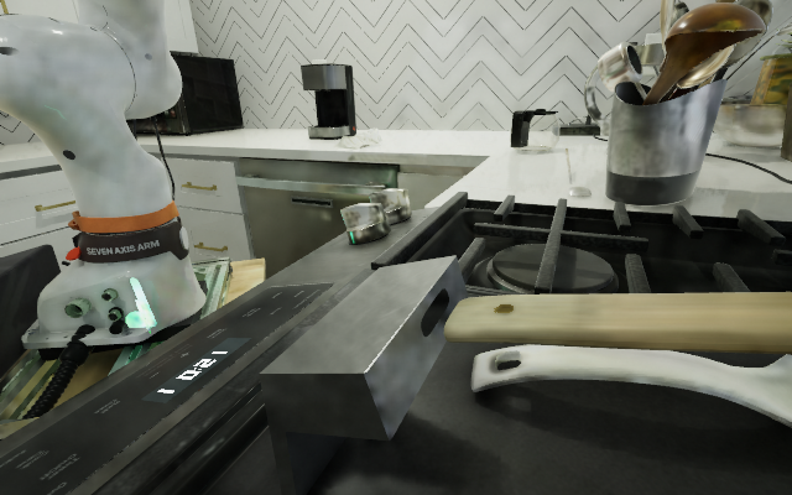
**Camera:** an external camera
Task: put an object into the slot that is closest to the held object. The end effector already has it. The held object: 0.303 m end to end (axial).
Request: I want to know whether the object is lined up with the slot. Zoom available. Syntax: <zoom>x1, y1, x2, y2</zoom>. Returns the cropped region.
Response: <zoom>332, 35, 792, 495</zoom>
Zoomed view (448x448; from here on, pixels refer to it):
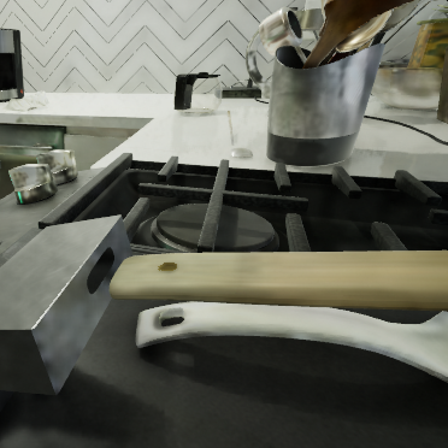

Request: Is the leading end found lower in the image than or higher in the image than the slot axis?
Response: Lower

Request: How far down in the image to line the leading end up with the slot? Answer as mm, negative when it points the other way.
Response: -3

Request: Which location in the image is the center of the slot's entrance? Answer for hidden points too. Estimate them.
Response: (101, 268)

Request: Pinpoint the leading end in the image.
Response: (118, 276)

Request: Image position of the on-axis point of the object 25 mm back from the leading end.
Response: (190, 275)

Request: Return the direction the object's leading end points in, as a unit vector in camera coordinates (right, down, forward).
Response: [-0.87, 0.09, 0.49]

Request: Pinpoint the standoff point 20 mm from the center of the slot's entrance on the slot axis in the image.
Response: (154, 263)

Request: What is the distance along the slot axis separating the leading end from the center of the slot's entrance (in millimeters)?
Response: 7

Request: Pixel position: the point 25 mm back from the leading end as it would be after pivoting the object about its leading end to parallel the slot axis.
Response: (190, 270)

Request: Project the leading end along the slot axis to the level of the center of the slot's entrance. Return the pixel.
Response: (101, 277)

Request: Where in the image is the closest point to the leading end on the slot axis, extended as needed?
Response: (119, 267)
